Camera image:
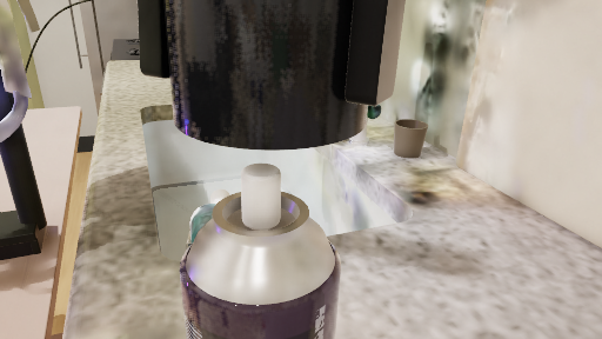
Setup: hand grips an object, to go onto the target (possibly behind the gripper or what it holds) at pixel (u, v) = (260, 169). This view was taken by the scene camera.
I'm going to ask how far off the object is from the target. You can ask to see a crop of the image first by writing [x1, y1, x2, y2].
[160, 0, 460, 300]
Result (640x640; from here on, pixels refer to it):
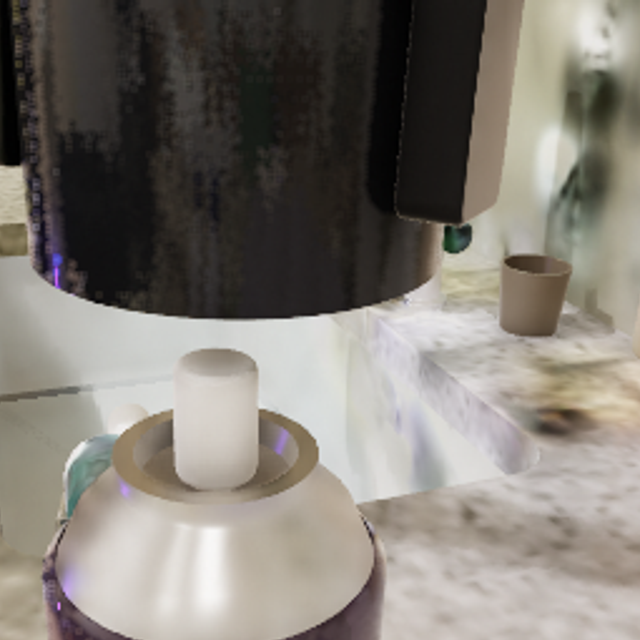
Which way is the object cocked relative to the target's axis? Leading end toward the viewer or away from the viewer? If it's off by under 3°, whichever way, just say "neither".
neither
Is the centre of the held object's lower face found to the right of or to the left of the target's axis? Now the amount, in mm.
3.1 mm right
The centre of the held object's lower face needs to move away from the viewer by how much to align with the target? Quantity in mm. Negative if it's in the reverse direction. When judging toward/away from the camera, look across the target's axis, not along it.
+2.8
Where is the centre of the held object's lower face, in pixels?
[238, 248]
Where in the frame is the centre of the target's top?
[215, 361]
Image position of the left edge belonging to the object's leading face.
[33, 247]
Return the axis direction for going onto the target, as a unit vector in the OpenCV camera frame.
[-0.03, 0.92, 0.40]
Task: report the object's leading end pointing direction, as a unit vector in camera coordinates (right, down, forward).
[-0.03, 0.92, 0.40]
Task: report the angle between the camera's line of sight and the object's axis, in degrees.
73.3
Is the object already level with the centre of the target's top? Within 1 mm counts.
no
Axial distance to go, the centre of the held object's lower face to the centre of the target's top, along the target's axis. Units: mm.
17.1 mm
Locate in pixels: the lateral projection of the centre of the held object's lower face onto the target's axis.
[214, 242]
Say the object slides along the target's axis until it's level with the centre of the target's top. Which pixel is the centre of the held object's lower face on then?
[238, 369]
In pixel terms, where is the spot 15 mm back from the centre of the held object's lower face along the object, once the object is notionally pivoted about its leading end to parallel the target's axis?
[238, 131]
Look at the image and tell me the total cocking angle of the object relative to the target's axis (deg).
0.1
